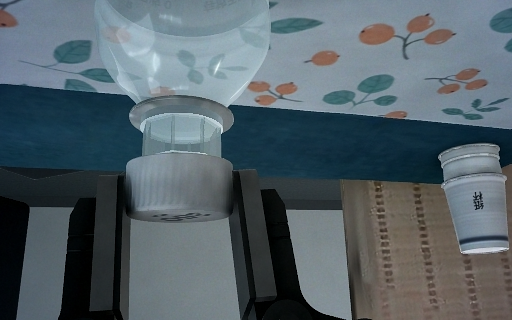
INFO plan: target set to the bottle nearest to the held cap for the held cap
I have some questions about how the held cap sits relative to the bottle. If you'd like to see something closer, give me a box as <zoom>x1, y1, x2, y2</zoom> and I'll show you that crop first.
<zoom>90, 40, 280, 230</zoom>
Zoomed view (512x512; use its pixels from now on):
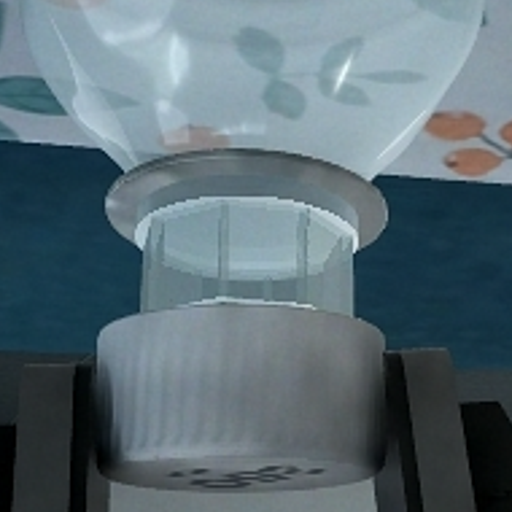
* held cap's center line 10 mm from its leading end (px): (242, 433)
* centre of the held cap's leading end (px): (243, 339)
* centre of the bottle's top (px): (245, 334)

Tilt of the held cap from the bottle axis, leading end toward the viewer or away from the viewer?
toward
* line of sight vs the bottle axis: 71°

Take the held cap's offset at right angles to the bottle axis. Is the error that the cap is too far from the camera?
No

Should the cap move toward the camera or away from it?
away
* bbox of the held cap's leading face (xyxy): [98, 302, 384, 368]
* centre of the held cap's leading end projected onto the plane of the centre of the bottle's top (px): (244, 303)

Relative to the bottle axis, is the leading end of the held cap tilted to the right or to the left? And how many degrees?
left, 1°
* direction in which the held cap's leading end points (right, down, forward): [-0.03, -0.97, 0.24]
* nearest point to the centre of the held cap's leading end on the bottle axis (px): (244, 367)
